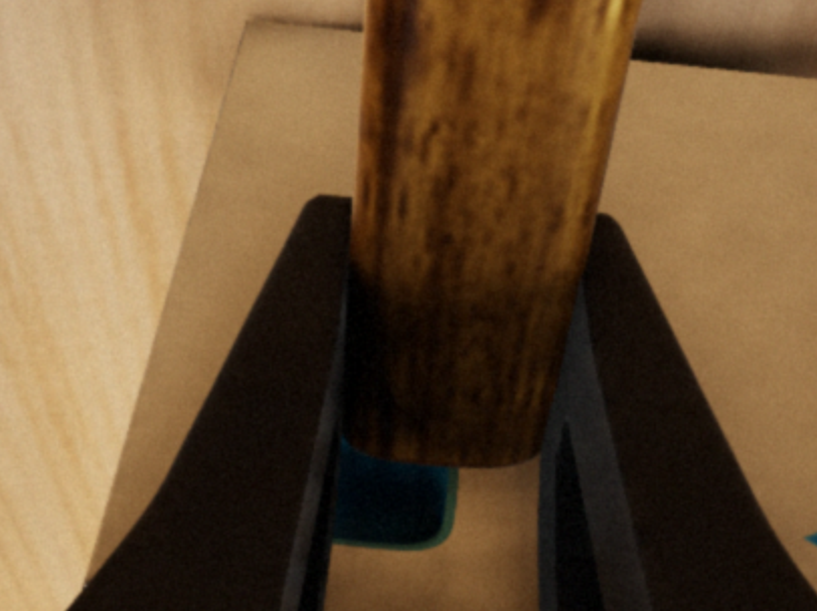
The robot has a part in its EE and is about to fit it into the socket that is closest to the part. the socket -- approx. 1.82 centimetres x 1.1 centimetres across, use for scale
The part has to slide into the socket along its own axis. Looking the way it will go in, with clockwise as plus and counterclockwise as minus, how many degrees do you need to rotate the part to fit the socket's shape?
+4°
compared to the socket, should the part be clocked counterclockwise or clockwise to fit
clockwise
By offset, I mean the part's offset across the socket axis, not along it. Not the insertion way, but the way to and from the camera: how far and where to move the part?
1 mm farther from the camera
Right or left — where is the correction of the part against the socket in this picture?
Left
